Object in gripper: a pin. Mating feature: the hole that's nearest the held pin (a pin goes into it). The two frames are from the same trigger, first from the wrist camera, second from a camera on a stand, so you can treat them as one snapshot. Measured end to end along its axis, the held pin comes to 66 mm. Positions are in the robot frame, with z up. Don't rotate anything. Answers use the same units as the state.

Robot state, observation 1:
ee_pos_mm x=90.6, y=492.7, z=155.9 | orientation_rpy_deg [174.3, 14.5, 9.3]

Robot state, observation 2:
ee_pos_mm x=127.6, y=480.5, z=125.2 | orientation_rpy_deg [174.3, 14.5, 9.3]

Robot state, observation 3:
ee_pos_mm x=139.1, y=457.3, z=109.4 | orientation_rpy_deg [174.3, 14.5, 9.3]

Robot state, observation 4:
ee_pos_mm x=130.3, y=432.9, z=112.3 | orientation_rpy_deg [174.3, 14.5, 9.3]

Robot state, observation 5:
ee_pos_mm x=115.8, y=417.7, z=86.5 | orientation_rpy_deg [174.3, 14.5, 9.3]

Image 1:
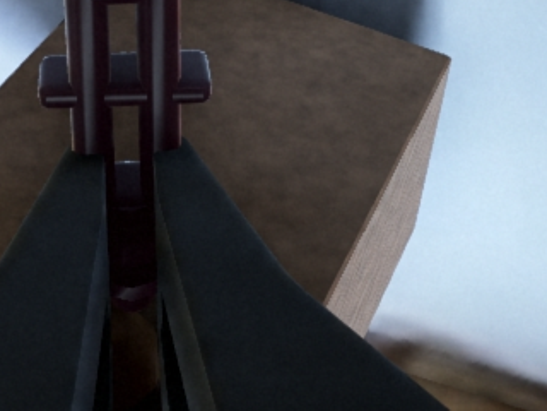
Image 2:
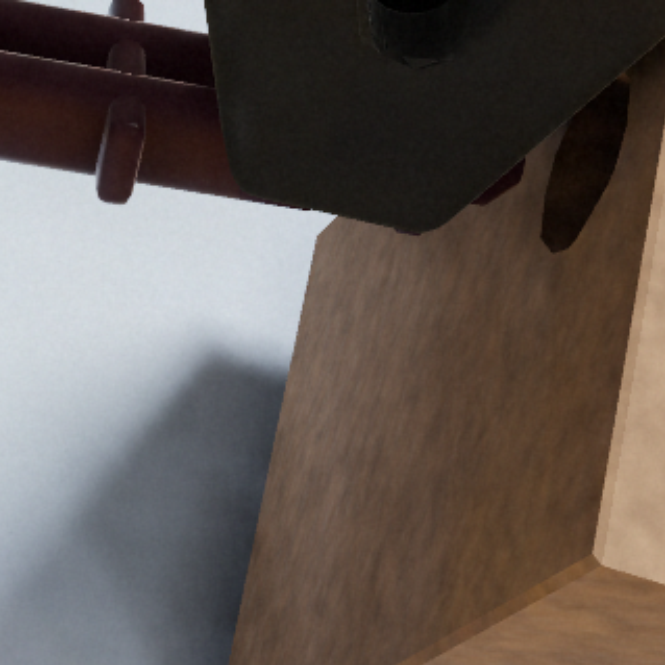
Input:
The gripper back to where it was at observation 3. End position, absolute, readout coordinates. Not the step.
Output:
x=139.1, y=457.3, z=109.4
